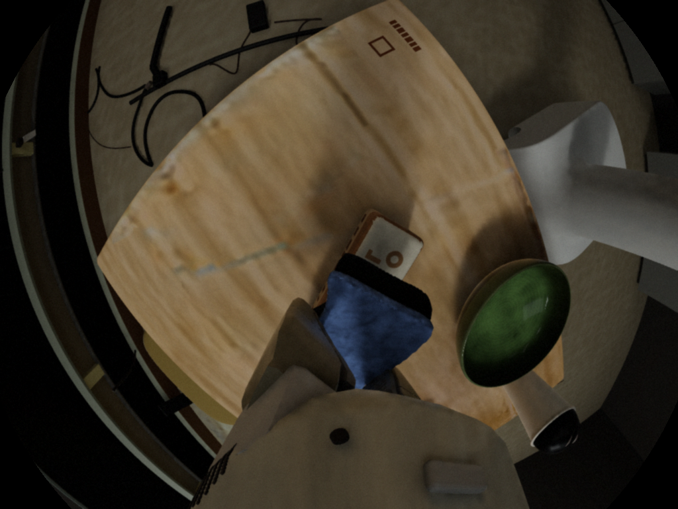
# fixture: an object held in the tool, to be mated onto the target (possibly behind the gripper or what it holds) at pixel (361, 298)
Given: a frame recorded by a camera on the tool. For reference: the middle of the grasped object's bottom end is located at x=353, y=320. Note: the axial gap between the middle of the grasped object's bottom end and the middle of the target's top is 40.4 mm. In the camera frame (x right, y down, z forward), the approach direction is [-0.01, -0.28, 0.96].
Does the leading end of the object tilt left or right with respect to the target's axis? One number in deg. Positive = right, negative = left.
16
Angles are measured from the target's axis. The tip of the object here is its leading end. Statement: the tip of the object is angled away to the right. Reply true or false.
true
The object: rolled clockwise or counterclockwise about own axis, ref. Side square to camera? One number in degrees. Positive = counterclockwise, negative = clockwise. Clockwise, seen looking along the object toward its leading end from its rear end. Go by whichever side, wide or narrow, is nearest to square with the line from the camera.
-11
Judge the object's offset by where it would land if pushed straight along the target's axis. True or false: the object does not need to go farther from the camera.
False
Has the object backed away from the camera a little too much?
No
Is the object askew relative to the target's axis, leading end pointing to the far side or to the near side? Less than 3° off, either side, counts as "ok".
ok
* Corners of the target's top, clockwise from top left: x=378, y=217, x=424, y=244, x=346, y=360, x=304, y=343
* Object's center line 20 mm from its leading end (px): x=347, y=335
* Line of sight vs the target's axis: 27°
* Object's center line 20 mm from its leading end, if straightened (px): x=354, y=334
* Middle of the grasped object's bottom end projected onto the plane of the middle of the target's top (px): x=350, y=298
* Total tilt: 16°
